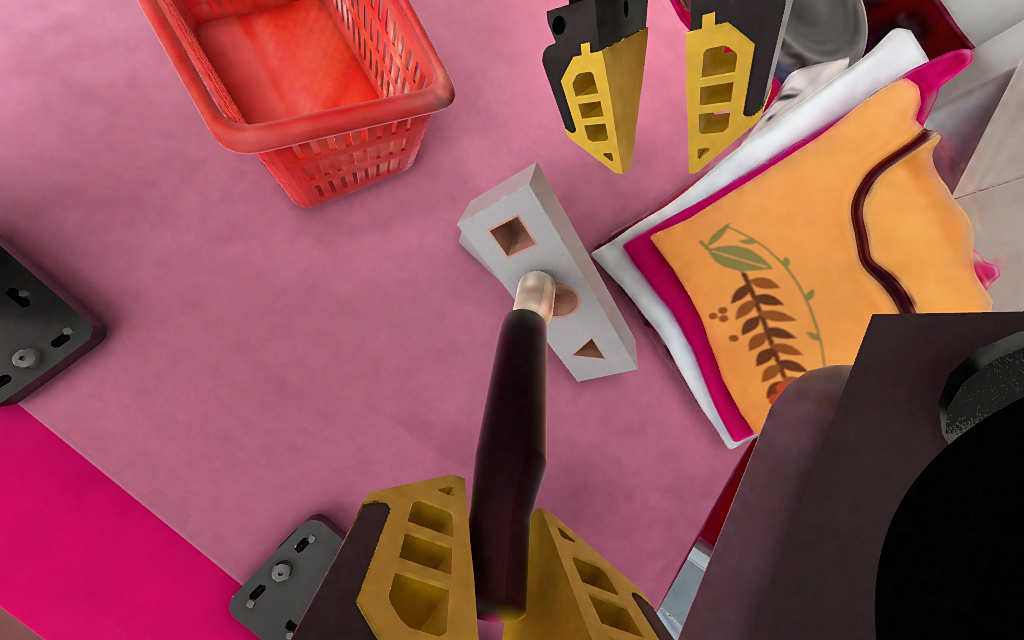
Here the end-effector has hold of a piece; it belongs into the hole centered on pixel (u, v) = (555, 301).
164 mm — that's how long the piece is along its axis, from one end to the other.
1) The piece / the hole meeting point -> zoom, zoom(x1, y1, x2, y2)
zoom(400, 200, 620, 420)
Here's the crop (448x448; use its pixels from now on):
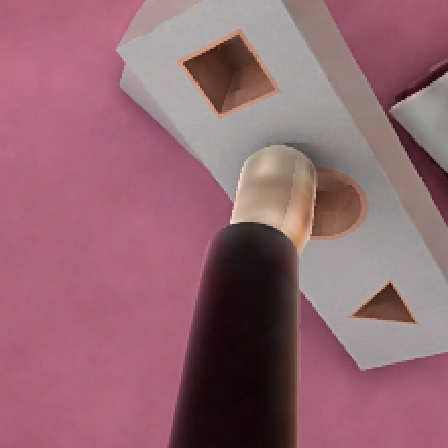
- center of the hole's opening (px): (317, 206)
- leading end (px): (278, 176)
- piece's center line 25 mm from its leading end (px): (275, 217)
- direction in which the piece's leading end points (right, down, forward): [0.10, -0.54, 0.83]
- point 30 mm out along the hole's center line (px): (308, 271)
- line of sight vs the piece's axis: 27°
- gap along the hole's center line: 4.9 mm
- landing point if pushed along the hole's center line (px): (280, 166)
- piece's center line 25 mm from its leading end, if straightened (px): (266, 231)

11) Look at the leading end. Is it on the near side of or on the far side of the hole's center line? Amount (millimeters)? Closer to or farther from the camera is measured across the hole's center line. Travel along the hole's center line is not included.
near side, 13.7 mm

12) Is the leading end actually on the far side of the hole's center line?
no

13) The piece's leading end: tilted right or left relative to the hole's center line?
left

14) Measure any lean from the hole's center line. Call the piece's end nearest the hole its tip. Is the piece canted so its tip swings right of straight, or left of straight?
Left

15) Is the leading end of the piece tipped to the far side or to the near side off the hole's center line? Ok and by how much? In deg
far side, 12°

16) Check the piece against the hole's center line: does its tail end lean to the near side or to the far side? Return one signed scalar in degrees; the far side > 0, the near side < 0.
-12
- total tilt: 13°
